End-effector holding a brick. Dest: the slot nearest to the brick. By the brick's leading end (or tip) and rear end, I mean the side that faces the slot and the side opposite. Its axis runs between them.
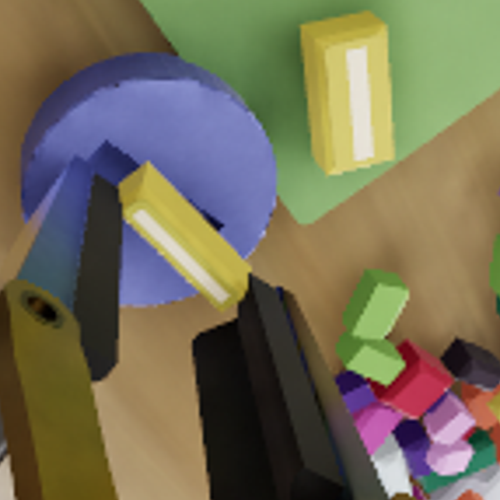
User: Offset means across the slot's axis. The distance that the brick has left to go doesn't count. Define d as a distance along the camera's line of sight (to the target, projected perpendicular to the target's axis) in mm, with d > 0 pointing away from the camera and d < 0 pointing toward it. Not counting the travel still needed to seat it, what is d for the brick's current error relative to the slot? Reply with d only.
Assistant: 5.5
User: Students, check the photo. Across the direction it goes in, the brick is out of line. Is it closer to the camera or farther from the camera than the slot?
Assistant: Farther
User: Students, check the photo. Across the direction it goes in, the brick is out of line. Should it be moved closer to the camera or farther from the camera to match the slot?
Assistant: Closer
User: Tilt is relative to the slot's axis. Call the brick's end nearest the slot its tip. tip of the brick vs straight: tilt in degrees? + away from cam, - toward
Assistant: +5°
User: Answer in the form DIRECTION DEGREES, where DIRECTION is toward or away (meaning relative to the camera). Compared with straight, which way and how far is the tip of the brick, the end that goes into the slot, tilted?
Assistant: away 5
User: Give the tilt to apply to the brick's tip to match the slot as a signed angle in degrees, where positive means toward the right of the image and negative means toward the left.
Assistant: -15°
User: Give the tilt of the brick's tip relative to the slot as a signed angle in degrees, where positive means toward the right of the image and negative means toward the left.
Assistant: +15°
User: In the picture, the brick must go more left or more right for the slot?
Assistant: More left
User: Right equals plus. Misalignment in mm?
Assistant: 4.4 mm
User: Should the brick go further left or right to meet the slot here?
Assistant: left
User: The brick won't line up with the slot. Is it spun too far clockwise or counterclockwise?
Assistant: It's spun 6° too far clockwise.
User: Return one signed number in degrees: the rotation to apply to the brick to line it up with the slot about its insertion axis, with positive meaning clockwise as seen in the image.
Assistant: -6
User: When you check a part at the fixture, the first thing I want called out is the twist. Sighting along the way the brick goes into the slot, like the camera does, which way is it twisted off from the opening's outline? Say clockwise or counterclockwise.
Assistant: clockwise
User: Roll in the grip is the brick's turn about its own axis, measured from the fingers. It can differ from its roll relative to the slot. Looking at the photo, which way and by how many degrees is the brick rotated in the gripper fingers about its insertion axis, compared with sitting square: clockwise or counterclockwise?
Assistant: clockwise, 13°
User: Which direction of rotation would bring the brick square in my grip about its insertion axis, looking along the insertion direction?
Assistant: Counterclockwise
